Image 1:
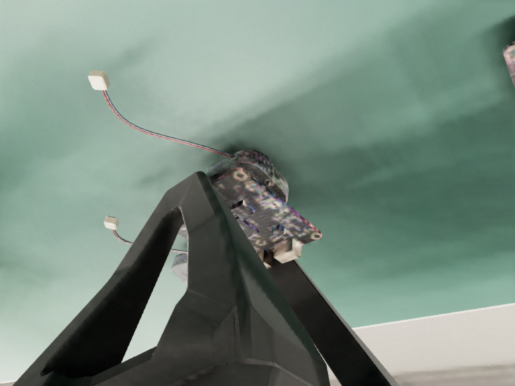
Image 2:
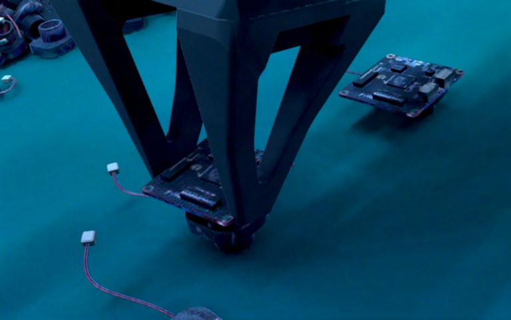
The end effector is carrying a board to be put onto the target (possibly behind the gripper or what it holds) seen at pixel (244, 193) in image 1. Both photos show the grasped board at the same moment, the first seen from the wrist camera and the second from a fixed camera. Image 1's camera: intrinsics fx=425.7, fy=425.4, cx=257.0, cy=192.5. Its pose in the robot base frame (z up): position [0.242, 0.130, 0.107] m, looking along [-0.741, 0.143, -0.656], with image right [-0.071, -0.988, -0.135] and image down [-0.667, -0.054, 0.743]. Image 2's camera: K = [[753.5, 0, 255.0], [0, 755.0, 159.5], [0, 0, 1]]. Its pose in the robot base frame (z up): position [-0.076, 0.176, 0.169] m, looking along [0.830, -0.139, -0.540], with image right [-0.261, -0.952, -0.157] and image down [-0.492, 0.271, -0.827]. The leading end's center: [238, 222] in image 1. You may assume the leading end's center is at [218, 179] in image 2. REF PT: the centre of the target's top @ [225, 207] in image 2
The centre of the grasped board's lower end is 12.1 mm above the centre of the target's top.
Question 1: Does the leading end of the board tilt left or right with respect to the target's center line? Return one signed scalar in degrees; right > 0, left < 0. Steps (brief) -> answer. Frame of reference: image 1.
Leading end at [238, 222]
10 mm back along its center line: [234, 249]
If it were straight, that would be at [232, 248]
The difference has a component of 1.3 px right
At about 3.34 px/mm, that's 1.3 / 3.34 = 0.4 mm
Its rear end leans asin(0.4 / 10) = 2° that way, so its leading end points left
Answer: -2
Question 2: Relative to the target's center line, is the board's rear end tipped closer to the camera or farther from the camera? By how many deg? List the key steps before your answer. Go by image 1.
If it were straight, the board would be seen about 53° from end-on
It's seen about 55° from end-on
Its rear end leans 55 - 53 = 2° farther from the camera, so its leading end points closer to the camera
Answer: Farther, 2°
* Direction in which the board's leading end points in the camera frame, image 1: [0.10, -0.76, 0.64]
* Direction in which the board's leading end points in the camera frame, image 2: [0.12, 0.82, 0.56]
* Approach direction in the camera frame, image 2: [0.16, 0.83, 0.54]
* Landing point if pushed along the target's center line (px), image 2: [225, 208]
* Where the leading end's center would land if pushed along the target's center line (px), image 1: [244, 193]
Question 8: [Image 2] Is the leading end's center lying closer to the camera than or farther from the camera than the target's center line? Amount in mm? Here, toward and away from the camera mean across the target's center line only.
Closer, 0.3 mm
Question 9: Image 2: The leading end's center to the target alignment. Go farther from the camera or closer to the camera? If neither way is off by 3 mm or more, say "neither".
neither
